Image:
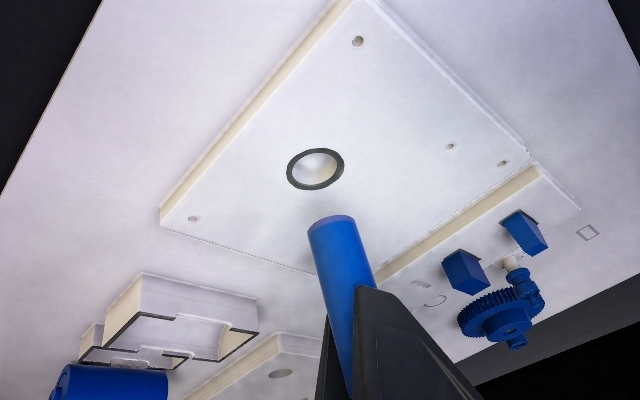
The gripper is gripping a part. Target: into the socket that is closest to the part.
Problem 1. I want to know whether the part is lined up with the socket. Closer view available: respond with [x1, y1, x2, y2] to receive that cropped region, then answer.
[210, 130, 440, 360]
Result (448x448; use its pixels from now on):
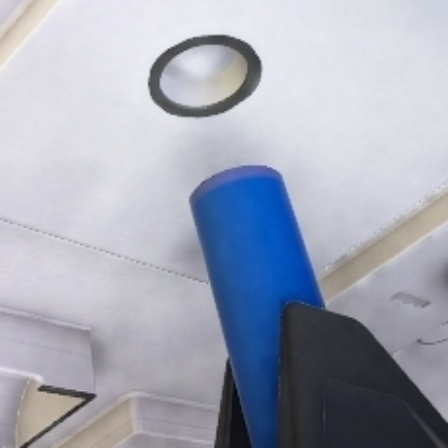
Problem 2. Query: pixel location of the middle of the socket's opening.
[204, 78]
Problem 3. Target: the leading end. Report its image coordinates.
[235, 189]
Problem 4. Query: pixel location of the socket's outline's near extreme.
[195, 46]
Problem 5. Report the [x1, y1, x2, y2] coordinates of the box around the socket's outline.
[160, 44, 248, 109]
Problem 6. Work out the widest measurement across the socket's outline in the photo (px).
91 px
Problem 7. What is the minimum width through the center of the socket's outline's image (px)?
63 px
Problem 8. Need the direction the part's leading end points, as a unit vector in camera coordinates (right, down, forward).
[-0.24, -0.83, 0.51]
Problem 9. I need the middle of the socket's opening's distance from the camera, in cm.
15.6 cm
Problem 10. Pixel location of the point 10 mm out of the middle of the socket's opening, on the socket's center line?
[215, 116]
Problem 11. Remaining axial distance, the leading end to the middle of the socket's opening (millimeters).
30 mm
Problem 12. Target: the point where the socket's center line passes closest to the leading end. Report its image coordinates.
[238, 202]
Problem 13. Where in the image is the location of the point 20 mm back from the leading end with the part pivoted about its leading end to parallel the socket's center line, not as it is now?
[264, 295]
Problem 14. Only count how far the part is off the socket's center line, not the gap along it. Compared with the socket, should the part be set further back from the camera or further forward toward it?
Further back
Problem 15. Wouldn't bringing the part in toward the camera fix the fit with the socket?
No
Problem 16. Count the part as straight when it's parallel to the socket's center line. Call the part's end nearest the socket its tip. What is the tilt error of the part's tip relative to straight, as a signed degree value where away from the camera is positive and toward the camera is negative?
-9°
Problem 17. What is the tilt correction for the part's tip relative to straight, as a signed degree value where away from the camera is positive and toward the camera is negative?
+9°
